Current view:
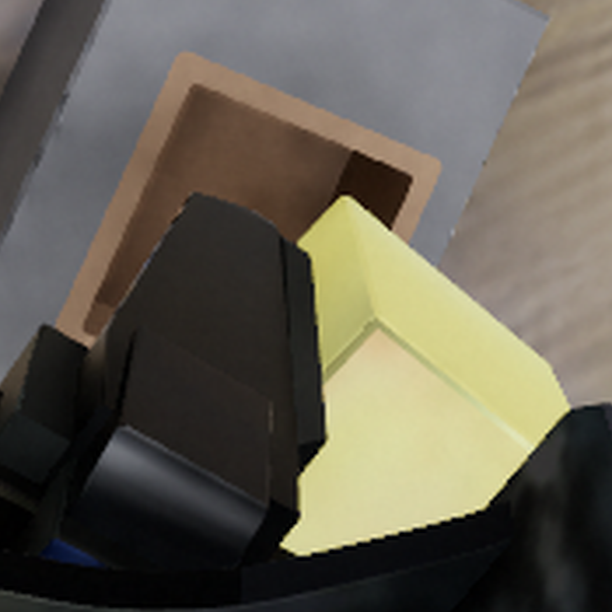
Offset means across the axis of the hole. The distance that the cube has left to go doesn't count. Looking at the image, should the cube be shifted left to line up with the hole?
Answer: Yes
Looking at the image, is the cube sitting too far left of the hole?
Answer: No
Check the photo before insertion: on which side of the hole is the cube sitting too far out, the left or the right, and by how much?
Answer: The right, 0.9 mm
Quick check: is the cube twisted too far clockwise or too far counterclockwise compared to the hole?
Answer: clockwise
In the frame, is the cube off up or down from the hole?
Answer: down
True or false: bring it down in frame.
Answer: False
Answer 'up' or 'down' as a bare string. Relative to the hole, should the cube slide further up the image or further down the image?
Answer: up
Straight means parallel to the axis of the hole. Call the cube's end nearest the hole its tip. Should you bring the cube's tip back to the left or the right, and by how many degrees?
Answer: The left, 17°
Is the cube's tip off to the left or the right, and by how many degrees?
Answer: The right, 17°
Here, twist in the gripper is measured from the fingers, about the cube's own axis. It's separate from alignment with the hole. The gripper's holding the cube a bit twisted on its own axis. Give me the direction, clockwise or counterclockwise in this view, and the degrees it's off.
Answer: Clockwise, 8°
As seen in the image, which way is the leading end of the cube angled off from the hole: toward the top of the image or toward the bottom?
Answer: top
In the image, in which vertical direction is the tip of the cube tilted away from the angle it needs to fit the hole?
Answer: Up
